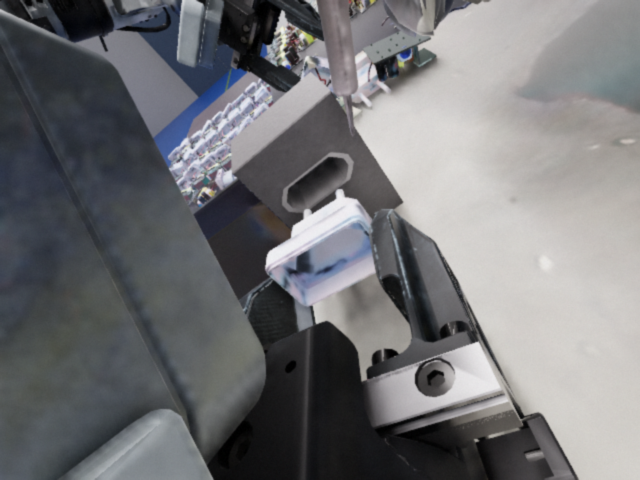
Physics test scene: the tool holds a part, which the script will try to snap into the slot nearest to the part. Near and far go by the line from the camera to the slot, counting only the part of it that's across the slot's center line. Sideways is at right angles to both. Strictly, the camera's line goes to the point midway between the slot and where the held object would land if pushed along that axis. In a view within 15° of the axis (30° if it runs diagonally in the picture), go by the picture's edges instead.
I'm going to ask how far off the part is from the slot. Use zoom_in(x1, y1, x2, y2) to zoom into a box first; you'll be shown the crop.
zoom_in(240, 90, 420, 270)
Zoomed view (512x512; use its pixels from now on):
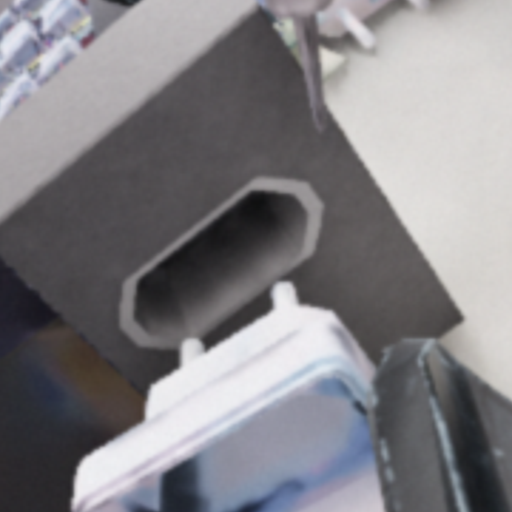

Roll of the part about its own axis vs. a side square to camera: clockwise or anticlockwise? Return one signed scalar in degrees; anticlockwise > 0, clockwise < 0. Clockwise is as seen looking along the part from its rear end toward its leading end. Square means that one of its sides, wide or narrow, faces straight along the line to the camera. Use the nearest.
30

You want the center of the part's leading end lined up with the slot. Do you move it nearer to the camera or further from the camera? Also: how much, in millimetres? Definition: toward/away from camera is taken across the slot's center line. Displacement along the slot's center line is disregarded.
Nearer, 3 mm

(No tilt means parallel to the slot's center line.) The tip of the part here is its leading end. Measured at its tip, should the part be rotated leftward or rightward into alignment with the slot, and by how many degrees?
Leftward, 10°

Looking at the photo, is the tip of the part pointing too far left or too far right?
It's pointing too far right.
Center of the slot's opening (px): (220, 267)
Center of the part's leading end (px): (236, 315)
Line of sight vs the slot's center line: 29°
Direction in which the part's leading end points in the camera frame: [-0.05, -0.61, 0.79]
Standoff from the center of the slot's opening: 13 mm
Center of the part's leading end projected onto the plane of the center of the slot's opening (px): (220, 281)
